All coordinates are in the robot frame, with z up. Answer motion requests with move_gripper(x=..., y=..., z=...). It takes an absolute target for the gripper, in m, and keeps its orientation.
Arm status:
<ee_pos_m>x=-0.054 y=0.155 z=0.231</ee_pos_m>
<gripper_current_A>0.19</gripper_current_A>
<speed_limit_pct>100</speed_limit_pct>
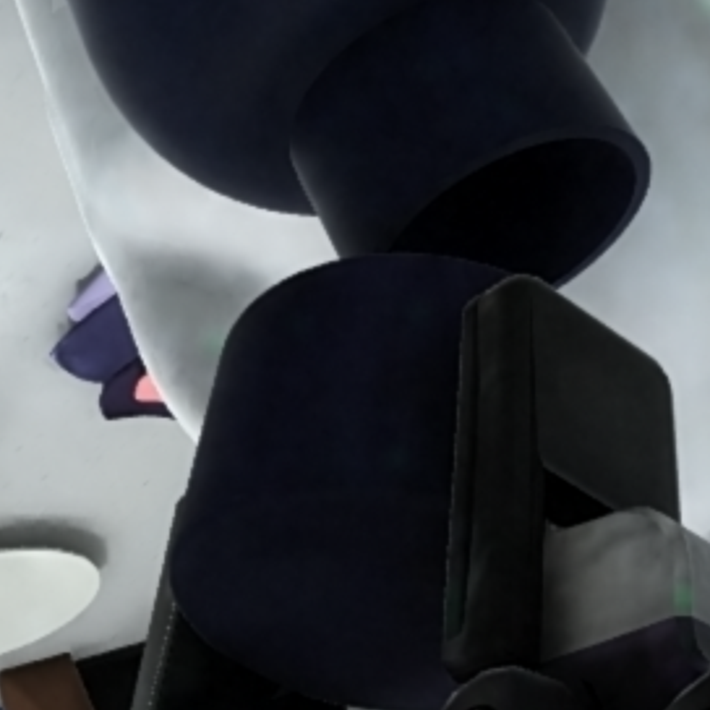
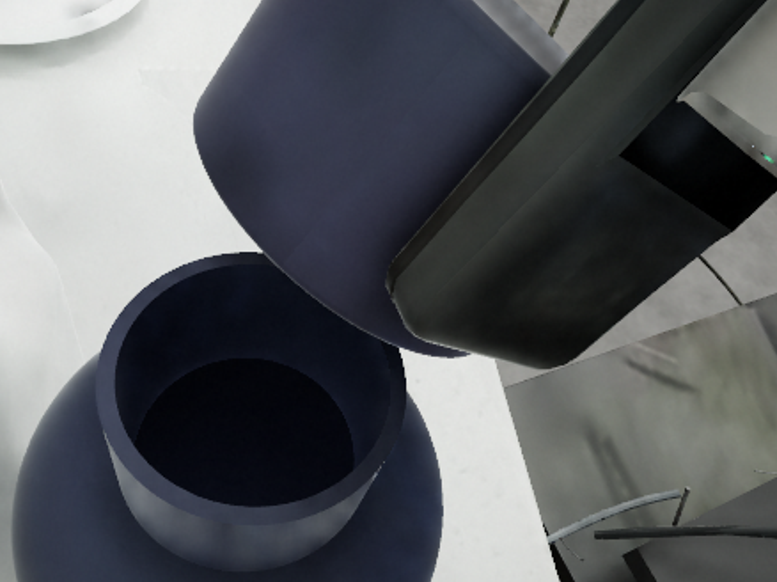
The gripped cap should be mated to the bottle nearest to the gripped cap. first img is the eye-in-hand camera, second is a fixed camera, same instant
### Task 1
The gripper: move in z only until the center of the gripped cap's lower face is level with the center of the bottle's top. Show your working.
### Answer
Now at x=-0.054 y=0.155 z=0.231
Move by x=0.000 y=0.000 z=-0.013
x: -0.054 + 0.000 = -0.054
y: 0.155 + 0.000 = 0.155
z: 0.231 - 0.013 = 0.218
=> move_gripper(x=-0.054, y=0.155, z=0.218)
